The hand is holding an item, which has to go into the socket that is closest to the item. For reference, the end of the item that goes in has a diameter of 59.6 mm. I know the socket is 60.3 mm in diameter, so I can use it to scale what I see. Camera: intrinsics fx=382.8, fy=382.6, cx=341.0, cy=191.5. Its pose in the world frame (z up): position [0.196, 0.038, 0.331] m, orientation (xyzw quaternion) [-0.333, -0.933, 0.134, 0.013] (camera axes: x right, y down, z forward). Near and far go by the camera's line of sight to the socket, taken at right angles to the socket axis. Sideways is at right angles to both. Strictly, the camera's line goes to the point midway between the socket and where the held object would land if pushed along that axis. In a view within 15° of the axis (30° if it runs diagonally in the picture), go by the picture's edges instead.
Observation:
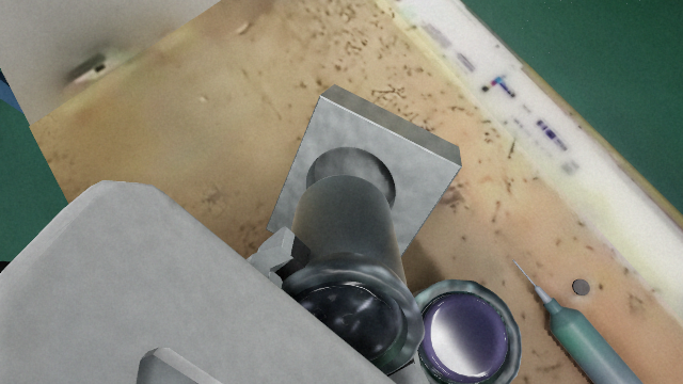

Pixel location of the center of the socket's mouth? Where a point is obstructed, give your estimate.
(349, 190)
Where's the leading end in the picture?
(343, 215)
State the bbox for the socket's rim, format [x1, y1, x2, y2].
[305, 147, 395, 230]
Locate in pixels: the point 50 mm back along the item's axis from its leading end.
(342, 264)
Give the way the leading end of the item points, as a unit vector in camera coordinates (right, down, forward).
[0.01, -0.45, 0.90]
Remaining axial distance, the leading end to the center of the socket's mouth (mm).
17 mm
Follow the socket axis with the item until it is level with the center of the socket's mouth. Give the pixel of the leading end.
(348, 203)
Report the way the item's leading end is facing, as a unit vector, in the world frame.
[-0.38, -0.54, -0.75]
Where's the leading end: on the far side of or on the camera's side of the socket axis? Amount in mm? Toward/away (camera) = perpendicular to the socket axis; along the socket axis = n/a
far side, 9 mm
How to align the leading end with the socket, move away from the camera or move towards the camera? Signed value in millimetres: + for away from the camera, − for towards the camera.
-9
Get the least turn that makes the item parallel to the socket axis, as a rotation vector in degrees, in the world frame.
[7, 7, -8]
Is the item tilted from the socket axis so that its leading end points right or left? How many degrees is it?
left, 12°
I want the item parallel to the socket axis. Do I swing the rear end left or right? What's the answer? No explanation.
left
